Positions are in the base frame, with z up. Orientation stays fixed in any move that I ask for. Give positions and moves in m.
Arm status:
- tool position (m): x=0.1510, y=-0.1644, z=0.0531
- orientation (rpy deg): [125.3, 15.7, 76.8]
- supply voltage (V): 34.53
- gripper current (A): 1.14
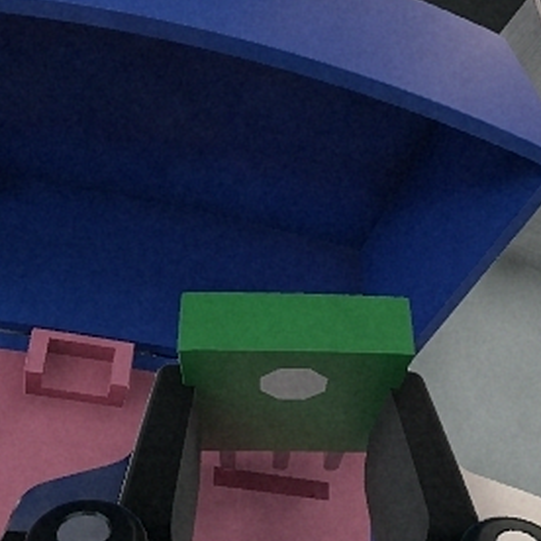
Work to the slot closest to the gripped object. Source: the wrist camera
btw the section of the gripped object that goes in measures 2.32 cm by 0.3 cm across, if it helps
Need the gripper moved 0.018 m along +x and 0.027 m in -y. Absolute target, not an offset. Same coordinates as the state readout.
x=0.1690, y=-0.1914, z=0.0531

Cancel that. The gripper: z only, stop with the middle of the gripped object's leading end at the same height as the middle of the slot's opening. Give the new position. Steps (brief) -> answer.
Now at x=0.1510, y=-0.1644, z=0.0531
Move by x=0.0000, y=0.0000, z=-0.0035
x: 0.1510 + 0.0000 = 0.1510
y: -0.1644 + 0.0000 = -0.1644
z: 0.0531 - 0.0035 = 0.0496
=> x=0.1510, y=-0.1644, z=0.0496
